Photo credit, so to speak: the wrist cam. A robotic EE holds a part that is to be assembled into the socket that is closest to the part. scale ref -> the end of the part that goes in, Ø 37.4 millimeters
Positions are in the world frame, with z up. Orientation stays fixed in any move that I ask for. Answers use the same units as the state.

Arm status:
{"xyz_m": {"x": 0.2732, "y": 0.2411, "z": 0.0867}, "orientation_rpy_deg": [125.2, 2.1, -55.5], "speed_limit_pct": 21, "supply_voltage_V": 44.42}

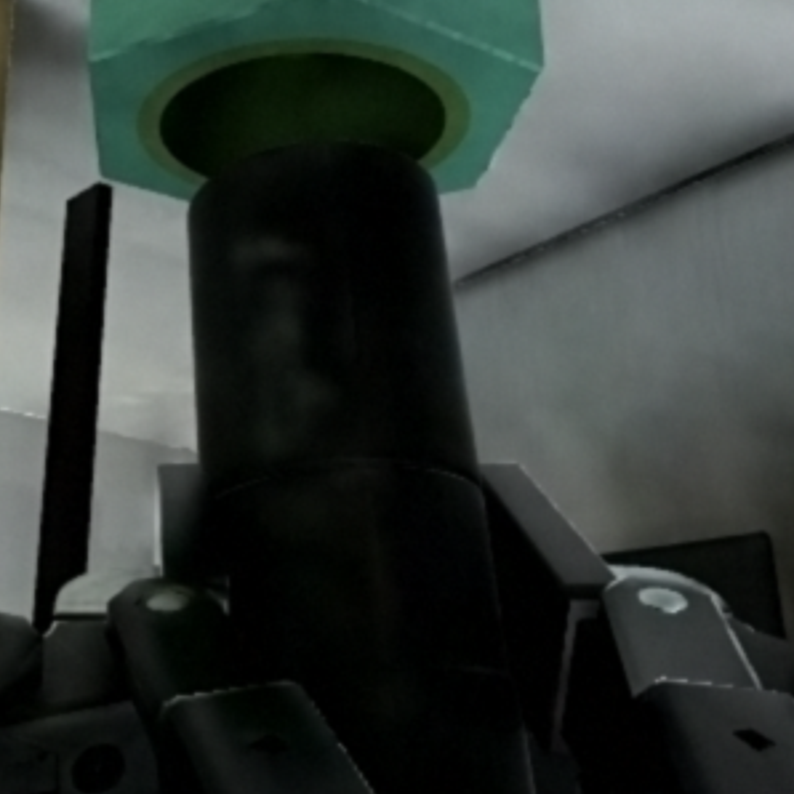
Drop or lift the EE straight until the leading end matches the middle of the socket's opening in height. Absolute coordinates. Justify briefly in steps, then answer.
Now at {"x": 0.2732, "y": 0.2411, "z": 0.0867}
Move by {"x": 0.0000, "y": 0.0000, "z": -0.0077}
x: 0.2732 + 0.0000 = 0.2732
y: 0.2411 + 0.0000 = 0.2411
z: 0.0867 - 0.0077 = 0.0790
Answer: {"x": 0.2732, "y": 0.2411, "z": 0.0790}
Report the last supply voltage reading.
44.42 V
